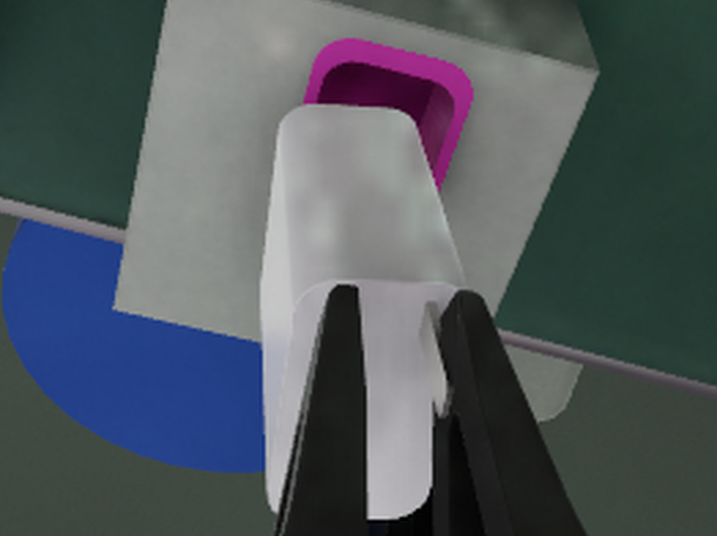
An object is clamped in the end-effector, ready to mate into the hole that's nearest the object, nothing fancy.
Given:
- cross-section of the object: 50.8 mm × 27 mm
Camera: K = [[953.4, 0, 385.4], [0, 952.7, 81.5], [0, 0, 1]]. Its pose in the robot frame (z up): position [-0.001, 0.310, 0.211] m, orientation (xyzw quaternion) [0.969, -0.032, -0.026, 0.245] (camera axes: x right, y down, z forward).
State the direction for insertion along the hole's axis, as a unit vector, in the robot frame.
[0.00, 0.00, -1.00]

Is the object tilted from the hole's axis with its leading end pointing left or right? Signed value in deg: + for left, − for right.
9.7

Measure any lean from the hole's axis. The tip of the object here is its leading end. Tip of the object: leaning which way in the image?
Left

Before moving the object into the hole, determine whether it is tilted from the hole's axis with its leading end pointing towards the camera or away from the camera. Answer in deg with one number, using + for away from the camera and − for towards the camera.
1.1

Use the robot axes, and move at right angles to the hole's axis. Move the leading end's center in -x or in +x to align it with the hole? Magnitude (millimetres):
4.9 mm +x

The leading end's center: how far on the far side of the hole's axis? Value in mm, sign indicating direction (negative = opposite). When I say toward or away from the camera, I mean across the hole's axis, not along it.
1.0

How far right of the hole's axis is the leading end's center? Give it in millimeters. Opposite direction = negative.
-4.8

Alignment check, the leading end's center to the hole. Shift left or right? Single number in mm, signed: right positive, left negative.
4.8

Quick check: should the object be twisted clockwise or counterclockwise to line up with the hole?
clockwise

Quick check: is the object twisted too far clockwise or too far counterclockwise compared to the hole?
counterclockwise

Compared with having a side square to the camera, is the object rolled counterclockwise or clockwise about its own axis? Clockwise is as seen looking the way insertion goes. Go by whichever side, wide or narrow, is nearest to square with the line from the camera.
Clockwise

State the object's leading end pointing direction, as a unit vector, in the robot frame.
[-0.17, 0.01, -0.99]

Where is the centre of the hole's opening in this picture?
(364, 174)

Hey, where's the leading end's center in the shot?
(336, 214)

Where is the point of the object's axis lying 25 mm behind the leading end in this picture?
(349, 298)

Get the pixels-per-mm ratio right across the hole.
4.7

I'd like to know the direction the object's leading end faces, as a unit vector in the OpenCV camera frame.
[-0.14, -0.47, 0.87]

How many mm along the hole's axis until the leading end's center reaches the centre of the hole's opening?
14.1 mm

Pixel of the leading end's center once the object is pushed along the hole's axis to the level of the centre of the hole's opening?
(341, 175)
